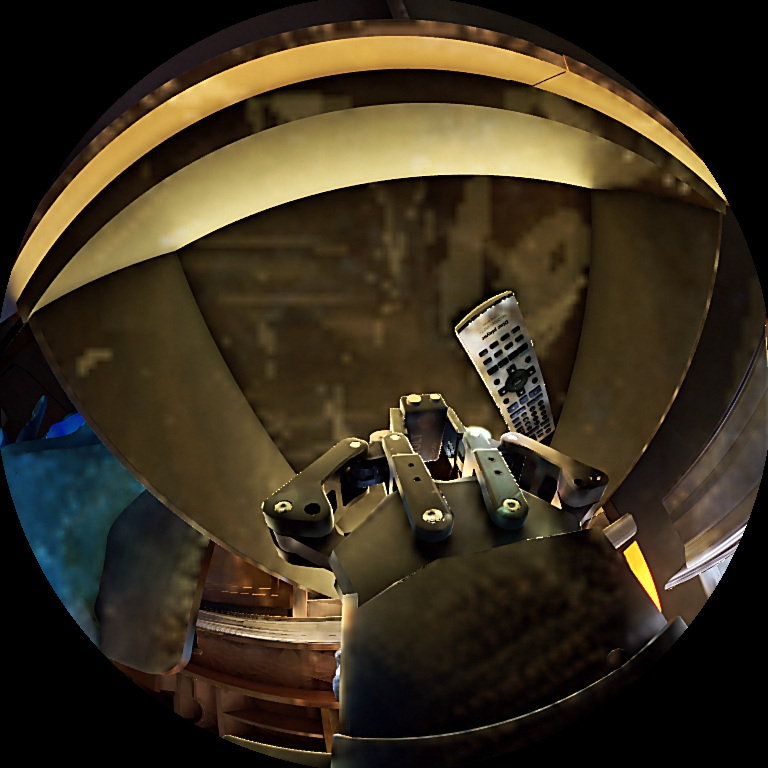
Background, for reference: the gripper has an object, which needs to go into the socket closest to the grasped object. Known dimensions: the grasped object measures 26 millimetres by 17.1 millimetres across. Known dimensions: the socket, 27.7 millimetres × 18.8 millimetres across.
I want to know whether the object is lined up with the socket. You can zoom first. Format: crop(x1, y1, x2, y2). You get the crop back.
crop(330, 360, 500, 530)
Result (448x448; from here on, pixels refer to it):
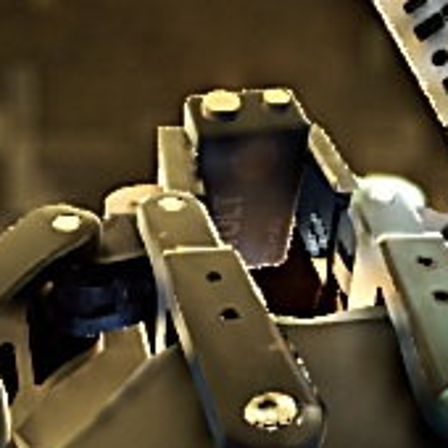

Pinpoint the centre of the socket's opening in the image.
(289, 305)

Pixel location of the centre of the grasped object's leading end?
(230, 249)

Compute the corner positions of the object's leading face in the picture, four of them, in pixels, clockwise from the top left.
(176, 232), (268, 221), (286, 265), (189, 278)

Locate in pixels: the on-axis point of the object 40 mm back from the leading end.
(246, 127)

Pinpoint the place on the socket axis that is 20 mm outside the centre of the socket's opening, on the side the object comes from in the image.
(301, 260)

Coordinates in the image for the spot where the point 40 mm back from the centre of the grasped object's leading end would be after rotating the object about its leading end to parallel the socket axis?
(247, 134)

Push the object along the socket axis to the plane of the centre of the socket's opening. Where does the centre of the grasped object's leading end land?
(224, 291)

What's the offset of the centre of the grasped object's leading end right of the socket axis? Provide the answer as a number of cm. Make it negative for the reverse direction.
-1.88

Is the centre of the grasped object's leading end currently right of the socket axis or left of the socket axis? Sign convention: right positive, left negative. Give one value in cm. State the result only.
-1.88

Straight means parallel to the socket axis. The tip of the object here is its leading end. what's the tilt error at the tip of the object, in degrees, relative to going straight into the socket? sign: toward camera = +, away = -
+4°

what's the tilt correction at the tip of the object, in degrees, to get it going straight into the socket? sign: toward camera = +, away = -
-4°

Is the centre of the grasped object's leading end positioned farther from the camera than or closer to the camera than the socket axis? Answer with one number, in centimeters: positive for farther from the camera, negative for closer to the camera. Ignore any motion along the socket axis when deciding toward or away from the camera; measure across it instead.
0.05

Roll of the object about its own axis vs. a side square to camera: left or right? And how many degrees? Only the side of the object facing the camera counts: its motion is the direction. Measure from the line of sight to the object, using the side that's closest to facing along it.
right, 19 deg
